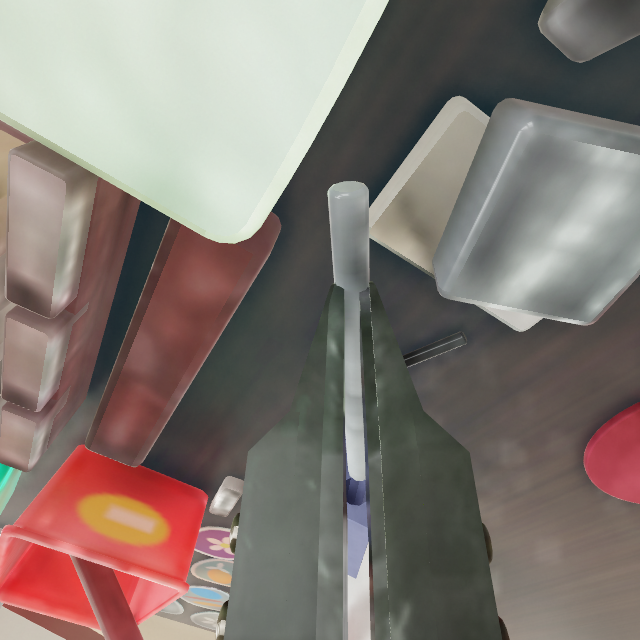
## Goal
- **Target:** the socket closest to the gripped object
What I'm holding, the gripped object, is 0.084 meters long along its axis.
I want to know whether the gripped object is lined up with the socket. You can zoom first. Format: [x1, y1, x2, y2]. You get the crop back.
[280, 400, 420, 540]
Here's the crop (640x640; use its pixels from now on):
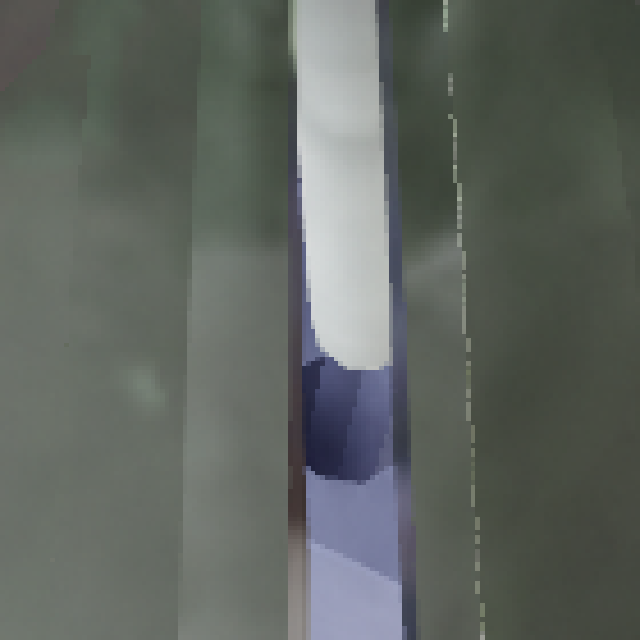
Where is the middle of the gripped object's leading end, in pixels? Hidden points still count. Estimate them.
(363, 328)
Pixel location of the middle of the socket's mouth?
(342, 417)
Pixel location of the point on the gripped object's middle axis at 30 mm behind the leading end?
(351, 28)
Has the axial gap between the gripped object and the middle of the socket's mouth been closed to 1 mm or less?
No
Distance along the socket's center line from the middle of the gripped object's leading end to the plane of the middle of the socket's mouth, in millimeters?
14.3 mm
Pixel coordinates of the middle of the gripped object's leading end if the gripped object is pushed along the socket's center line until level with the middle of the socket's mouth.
(338, 439)
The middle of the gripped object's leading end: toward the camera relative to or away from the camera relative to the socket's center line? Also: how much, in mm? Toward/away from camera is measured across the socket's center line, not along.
Toward, 1.7 mm
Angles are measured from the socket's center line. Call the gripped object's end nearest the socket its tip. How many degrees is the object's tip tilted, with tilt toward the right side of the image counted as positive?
8°
